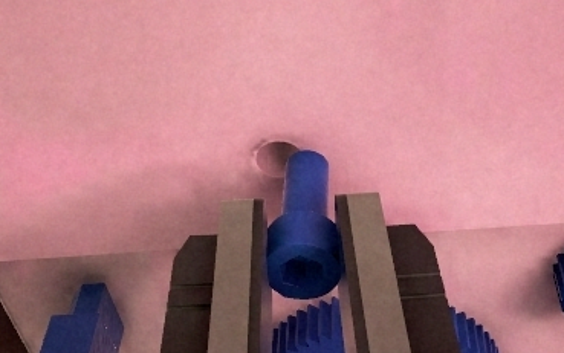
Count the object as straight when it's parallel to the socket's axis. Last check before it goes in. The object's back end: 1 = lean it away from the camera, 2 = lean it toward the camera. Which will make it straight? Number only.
1

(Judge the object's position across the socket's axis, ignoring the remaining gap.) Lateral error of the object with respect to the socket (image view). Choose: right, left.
Right
